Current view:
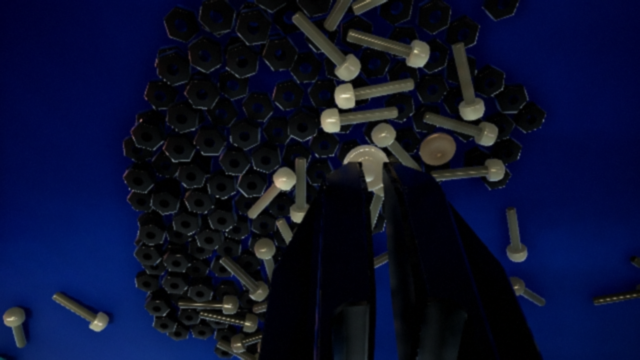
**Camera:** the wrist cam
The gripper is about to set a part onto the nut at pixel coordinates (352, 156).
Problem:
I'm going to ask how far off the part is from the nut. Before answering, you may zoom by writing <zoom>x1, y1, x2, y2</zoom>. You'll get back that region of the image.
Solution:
<zoom>290, 80, 410, 200</zoom>
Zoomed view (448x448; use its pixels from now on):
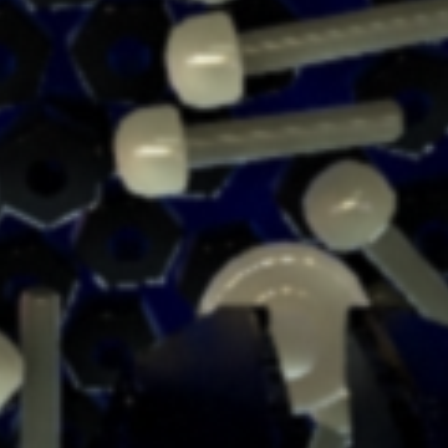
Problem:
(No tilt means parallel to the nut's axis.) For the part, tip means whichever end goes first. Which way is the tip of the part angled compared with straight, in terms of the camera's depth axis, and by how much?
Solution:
Away from the camera, 13°
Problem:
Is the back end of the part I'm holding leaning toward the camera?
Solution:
Yes.
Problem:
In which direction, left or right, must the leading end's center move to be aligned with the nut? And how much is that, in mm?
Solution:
left, 3 mm
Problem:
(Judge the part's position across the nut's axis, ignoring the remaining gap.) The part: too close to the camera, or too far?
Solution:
Too close
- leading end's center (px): [283, 325]
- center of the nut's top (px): [232, 284]
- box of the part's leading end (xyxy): [196, 241, 371, 407]
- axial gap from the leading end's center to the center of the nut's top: 15 mm
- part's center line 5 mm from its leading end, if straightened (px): [293, 365]
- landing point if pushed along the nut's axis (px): [258, 224]
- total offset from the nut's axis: 5 mm
